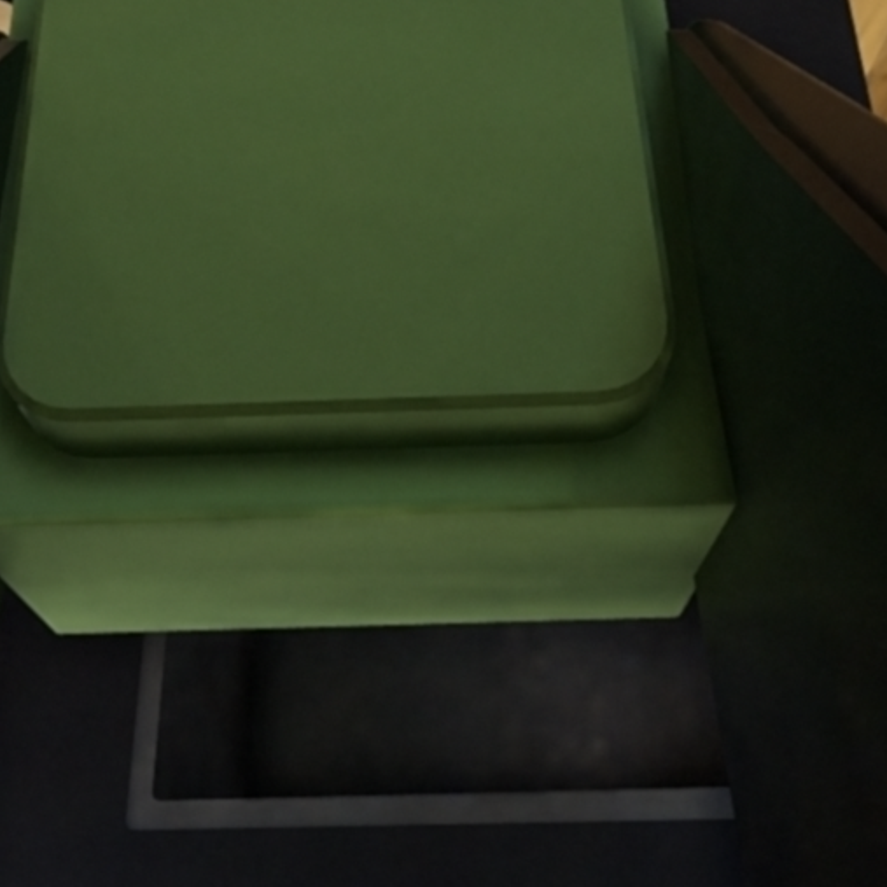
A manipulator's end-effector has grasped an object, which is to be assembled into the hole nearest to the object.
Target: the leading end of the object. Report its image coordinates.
[357, 334]
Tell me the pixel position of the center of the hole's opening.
[432, 489]
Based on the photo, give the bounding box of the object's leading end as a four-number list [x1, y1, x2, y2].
[50, 85, 682, 635]
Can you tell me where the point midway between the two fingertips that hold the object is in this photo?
[330, 85]
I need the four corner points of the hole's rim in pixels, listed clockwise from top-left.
[198, 274], [686, 209], [755, 786], [149, 801]
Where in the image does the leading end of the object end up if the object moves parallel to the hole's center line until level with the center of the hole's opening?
[433, 433]
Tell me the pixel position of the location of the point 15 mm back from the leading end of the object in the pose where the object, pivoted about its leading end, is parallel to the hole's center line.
[261, 206]
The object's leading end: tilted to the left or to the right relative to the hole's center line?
left
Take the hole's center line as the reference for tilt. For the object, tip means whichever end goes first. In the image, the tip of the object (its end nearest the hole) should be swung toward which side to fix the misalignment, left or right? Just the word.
right
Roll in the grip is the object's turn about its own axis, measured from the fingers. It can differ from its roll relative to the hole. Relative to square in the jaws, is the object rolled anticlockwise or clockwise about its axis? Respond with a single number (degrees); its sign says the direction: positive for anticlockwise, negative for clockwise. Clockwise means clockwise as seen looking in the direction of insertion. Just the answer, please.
2
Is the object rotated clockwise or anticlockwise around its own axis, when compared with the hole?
anticlockwise
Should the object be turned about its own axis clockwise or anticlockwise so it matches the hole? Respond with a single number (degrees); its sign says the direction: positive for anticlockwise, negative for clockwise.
-2
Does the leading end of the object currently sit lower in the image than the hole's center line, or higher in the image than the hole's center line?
higher
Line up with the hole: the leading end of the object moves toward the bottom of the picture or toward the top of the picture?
down
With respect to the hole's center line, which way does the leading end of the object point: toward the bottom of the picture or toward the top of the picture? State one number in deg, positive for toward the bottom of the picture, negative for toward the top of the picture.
-2
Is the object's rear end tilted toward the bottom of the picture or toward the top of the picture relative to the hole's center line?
down
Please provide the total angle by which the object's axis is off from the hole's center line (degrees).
16°
